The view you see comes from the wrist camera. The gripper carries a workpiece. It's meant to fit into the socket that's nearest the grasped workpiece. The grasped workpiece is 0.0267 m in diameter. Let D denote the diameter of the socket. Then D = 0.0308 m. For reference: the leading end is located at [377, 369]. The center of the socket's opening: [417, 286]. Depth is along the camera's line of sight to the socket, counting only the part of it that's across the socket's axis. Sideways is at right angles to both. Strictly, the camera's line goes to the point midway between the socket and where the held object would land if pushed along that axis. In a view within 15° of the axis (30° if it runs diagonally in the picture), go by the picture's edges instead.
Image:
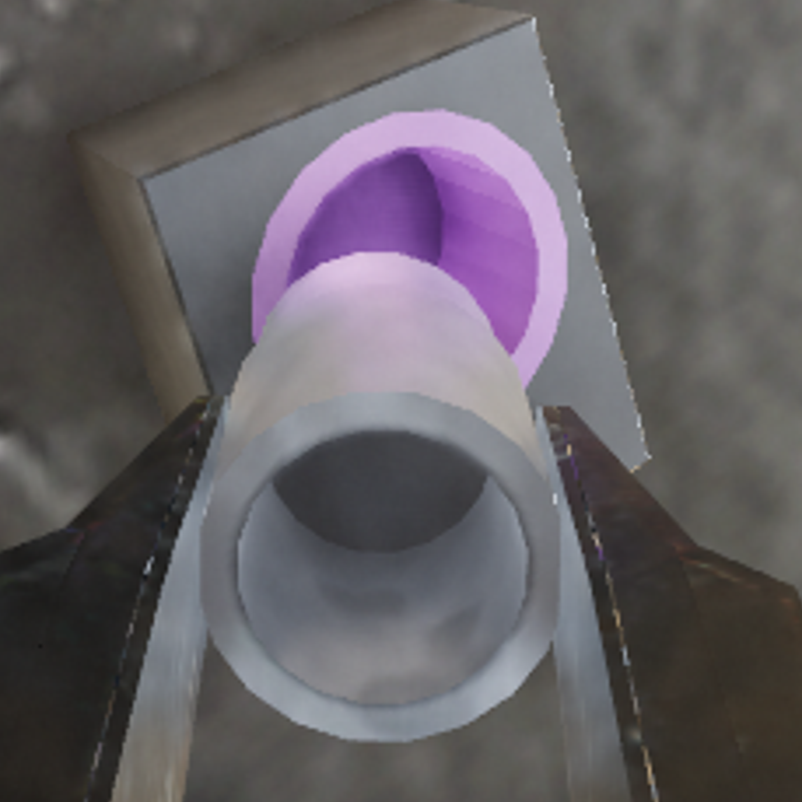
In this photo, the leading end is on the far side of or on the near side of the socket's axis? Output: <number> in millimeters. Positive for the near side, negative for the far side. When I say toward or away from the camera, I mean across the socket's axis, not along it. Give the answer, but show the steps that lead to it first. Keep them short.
Leading end at [377, 369], socket at [417, 286]
Gap along the axis ≈ 13.0 mm
Pushed straight in, it lands at [323, 333]
Its miss has a component of 57.6 px to the near side
Scale that way ≈ 8.08 px/mm
Offset = 57.6 / 8.08 = 7.1 mm
Answer: 7.1

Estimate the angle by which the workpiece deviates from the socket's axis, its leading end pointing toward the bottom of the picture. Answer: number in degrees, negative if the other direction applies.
-16

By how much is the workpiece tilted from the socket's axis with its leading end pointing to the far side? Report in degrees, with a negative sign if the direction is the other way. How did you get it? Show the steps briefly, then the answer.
Leading end at [377, 369]
30 mm back along its center line: [380, 506]
If it were straight, that would be at [540, 480]
The difference has a component of 104.6 px to the near side
At about 10.38 px/mm, that's 104.6 / 10.38 = 10.1 mm
Its tail end leans asin(10.1 / 30) = 20° that way, so its leading end points to the far side
Answer: 20

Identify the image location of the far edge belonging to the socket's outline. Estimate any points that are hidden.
[518, 348]

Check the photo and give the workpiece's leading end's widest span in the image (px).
243

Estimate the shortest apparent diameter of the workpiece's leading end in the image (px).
231

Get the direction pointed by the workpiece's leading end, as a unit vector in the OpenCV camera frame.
[0.01, -0.14, 0.99]
